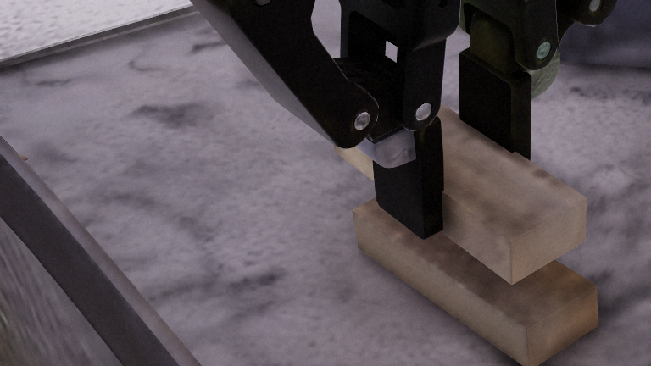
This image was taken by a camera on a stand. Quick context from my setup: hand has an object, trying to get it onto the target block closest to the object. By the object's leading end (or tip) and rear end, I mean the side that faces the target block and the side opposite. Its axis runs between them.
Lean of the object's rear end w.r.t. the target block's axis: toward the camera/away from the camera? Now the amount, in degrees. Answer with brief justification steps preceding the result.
Leading end at [453, 194]
10 mm back along its center line: [451, 165]
If it were straight, that would be at [450, 164]
The difference has a component of 1.1 px toward the camera
At about 2.12 px/mm, that's 1.1 / 2.12 = 0.5 mm
Its rear end leans asin(0.5 / 10) = 3° that way, so its leading end points away from the camera
Answer: toward, 3°

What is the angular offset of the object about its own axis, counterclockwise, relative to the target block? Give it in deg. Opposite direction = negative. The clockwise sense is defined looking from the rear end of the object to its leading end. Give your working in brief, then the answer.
Across its leading end, its midline runs from [416, 214] to [488, 175]
Matched to the target block, that would run from [417, 215] to [488, 174]
So it's rolled about 1° clockwise
Answer: -1

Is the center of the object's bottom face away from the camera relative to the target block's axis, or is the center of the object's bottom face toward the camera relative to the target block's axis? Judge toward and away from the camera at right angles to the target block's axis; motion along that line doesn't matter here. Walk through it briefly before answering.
Leading end at [453, 194], target block at [467, 245]
Gap along the axis ≈ 19.6 mm
Pushed straight on, it lands at [458, 251]
Its miss has a component of 5.7 px toward the camera
Scale that way ≈ 2.2 px/mm
Offset = 5.7 / 2.2 = 2.6 mm
Answer: toward

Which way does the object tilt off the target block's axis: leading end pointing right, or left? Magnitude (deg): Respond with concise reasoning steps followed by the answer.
Leading end at [453, 194]
10 mm back along its center line: [451, 165]
If it were straight, that would be at [450, 164]
The difference has a component of 1.6 px right
At about 3.78 px/mm, that's 1.6 / 3.78 = 0.4 mm
Its rear end leans asin(0.4 / 10) = 2° that way, so its leading end points left
Answer: left, 2°
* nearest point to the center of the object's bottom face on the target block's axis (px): [461, 188]
